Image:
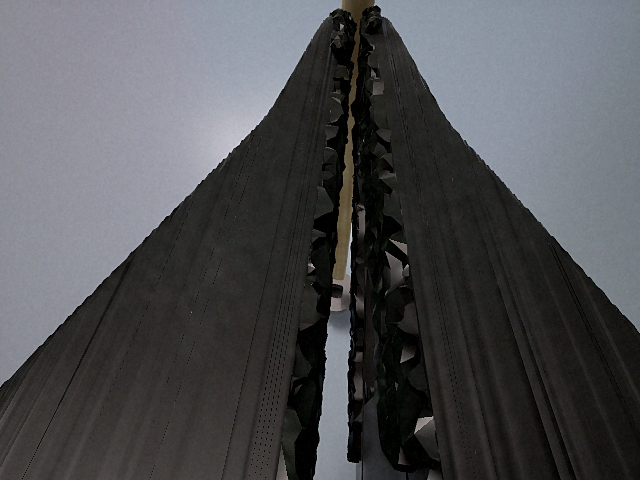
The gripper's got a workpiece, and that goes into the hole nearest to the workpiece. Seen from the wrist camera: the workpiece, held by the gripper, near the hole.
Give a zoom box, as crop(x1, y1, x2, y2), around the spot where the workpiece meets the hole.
crop(290, 230, 390, 330)
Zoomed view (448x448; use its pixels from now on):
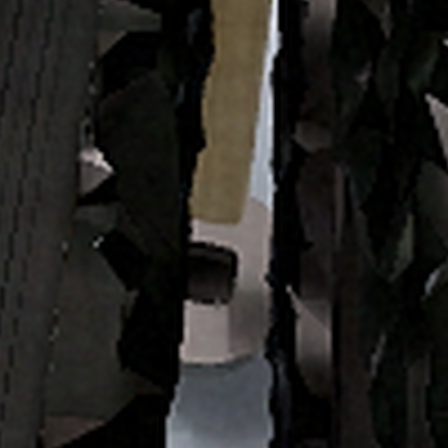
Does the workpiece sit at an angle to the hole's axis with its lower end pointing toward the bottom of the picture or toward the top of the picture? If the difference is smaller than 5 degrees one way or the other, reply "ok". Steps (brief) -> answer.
Lower end at (217, 196)
50 mm back along its center line: (226, 63)
If it were straight, that would be at (230, 127)
The difference has a component of 64.6 px toward the top of the picture
At about 10.66 px/mm, that's 64.6 / 10.66 = 6.1 mm
Its top leans asin(6.1 / 50) = 7° that way, so its lower end points toward the bottom of the picture
So: down
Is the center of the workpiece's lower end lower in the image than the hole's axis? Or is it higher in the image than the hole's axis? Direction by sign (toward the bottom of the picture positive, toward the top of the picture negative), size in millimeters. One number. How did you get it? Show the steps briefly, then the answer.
Lower end at (217, 196), hole at (206, 273)
Gap along the axis ≈ 32.9 mm
Pushed straight in, it lands at (211, 228)
Its miss has a component of 44.8 px toward the top of the picture
Scale that way ≈ 7.71 px/mm
Offset = 44.8 / 7.71 = 5.8 mm
So: -5.8
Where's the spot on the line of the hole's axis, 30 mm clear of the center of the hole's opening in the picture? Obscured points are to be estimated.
(211, 249)
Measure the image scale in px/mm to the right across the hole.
7.7
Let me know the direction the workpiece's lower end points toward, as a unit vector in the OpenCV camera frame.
[0.02, 0.31, 0.95]
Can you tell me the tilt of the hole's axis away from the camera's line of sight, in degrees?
5
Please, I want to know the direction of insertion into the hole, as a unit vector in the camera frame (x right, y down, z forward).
[0.01, 0.20, 0.98]
